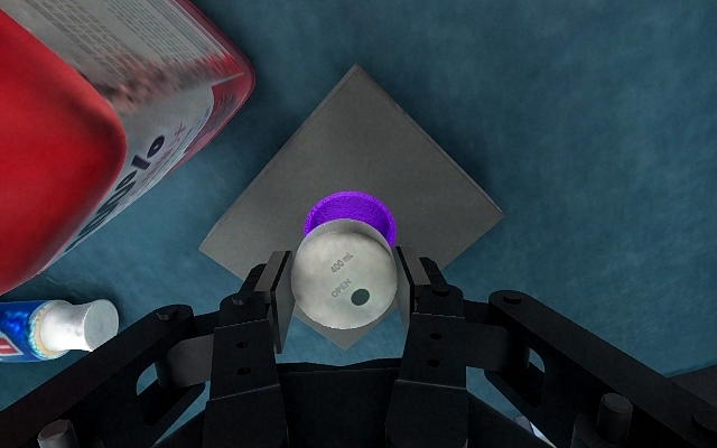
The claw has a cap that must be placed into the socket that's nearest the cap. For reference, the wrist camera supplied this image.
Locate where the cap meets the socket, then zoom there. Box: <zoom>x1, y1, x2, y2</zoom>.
<zoom>180, 120, 440, 380</zoom>
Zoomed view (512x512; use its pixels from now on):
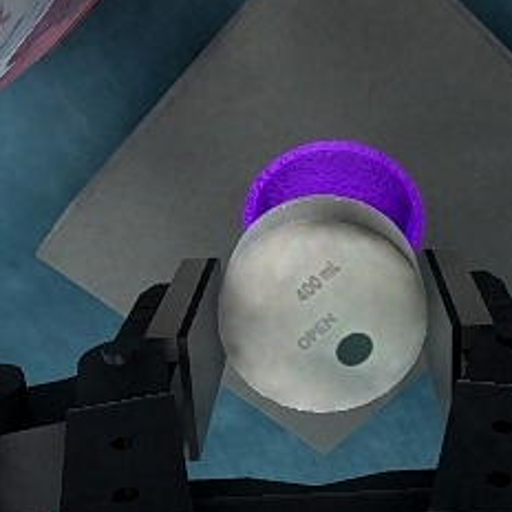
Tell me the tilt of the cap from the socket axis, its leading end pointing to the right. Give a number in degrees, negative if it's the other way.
0
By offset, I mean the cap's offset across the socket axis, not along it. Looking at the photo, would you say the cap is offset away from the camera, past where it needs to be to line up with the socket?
No
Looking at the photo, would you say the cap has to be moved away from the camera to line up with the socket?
Yes
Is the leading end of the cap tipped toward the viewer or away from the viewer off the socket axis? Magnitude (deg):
Away, 10°
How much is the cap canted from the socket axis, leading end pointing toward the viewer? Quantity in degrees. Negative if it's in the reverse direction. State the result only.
-10
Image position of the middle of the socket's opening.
(333, 224)
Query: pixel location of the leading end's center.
(323, 286)
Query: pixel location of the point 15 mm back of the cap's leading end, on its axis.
(323, 315)
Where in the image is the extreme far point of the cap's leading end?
(323, 372)
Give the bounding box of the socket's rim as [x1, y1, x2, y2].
[252, 149, 414, 293]
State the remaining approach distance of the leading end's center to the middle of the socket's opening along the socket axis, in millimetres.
43 mm
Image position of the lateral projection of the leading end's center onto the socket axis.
(334, 316)
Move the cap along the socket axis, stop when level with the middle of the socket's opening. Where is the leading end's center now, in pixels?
(324, 198)
